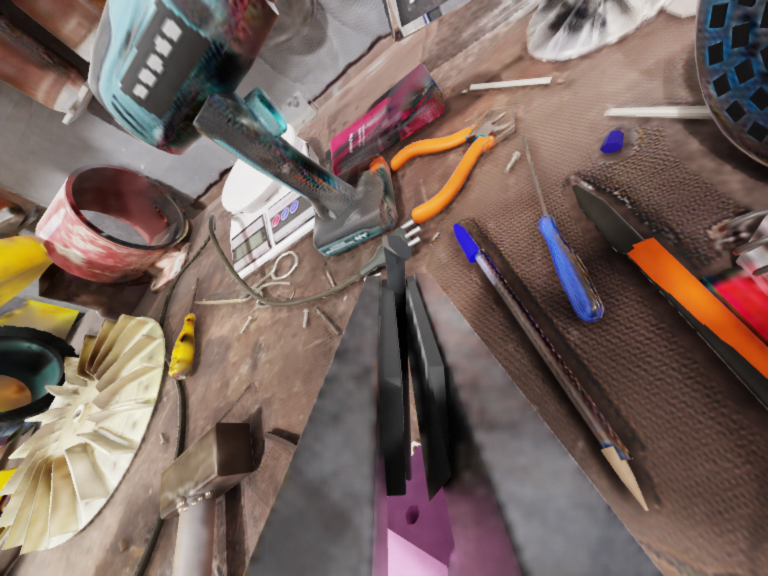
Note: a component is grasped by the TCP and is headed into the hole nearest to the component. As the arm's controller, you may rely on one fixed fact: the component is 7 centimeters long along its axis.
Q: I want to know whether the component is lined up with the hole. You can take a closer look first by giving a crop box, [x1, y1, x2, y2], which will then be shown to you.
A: [290, 356, 510, 576]
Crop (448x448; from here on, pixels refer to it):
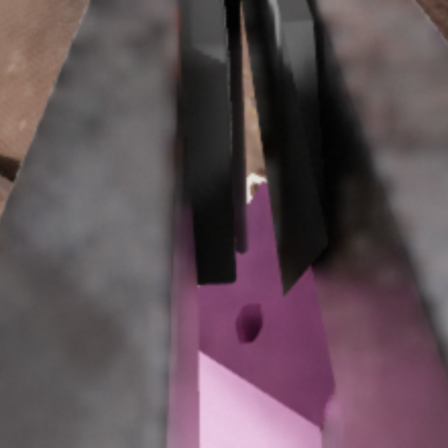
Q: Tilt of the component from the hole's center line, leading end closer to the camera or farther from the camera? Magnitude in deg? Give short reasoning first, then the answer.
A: If it were straight, the component would be seen about 42° from end-on
It's seen about 40° from end-on
Its tail end leans 42 - 40 = 2° closer to the camera, so its leading end points farther from the camera
So: 2° farther
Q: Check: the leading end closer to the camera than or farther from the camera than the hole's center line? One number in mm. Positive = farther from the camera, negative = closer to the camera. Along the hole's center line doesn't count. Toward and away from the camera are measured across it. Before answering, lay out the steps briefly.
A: Leading end at (244, 251), hole at (249, 322)
Gap along the axis ≈ 10.5 mm
Pushed straight in, it lands at (248, 310)
Its miss has a component of 11.3 px farther from the camera
Scale that way ≈ 7.25 px/mm
Offset = 11.3 / 7.25 = 1.6 mm
So: 1.6
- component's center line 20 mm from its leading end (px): (235, 131)
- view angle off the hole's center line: 37°
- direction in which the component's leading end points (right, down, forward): [0.08, 0.97, 0.23]
